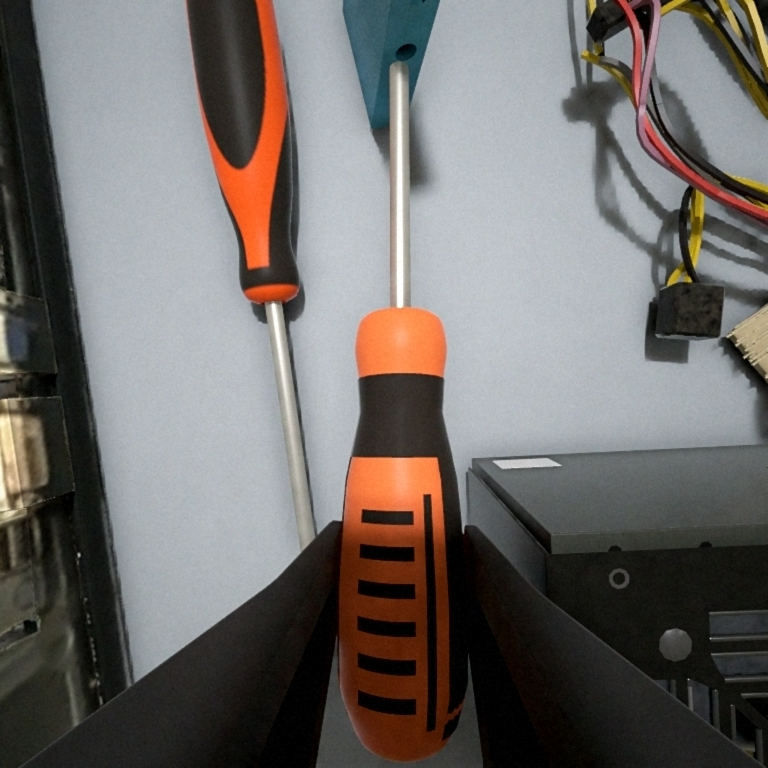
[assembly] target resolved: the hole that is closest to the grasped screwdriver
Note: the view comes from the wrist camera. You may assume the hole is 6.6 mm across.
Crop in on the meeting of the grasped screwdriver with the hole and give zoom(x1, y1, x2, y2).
zoom(330, 0, 480, 150)
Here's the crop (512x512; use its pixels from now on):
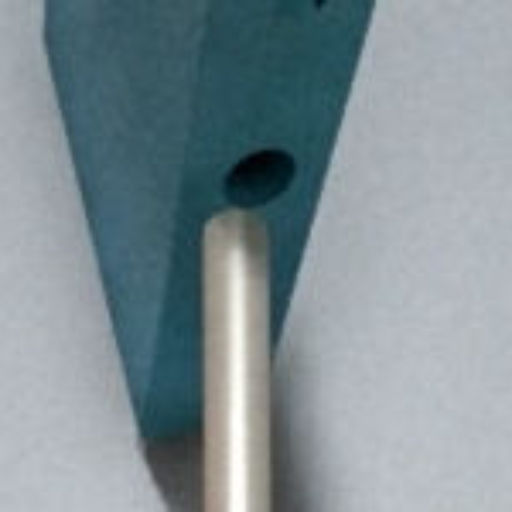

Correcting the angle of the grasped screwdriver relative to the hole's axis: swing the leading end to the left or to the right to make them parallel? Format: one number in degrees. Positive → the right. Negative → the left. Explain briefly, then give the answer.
Leading end at [235, 234]
20 mm back along its center line: [237, 443]
If it were straight, that would be at [290, 459]
The difference has a component of 46.9 px to the left
At about 11.97 px/mm, that's 46.9 / 11.97 = 3.9 mm
Its back end leans asin(3.9 / 20) = 11° that way, so its leading end points to the right
So: -11

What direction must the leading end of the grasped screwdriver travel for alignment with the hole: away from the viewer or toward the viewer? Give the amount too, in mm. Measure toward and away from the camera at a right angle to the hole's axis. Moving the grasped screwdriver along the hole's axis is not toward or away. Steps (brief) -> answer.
Leading end at [235, 234], hole at [259, 179]
Gap along the axis ≈ 5.3 mm
Pushed straight in, it lands at [221, 175]
Its miss has a component of 18.4 px toward the viewer
Scale that way ≈ 8.12 px/mm
Offset = 18.4 / 8.12 = 2.3 mm
So: Away, 2.3 mm

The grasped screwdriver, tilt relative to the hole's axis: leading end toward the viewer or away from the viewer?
Away
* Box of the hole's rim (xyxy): [222, 148, 295, 208]
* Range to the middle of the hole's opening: 16.5 cm
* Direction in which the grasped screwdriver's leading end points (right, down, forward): [0.00, -0.99, 0.15]
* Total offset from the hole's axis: 3.8 mm
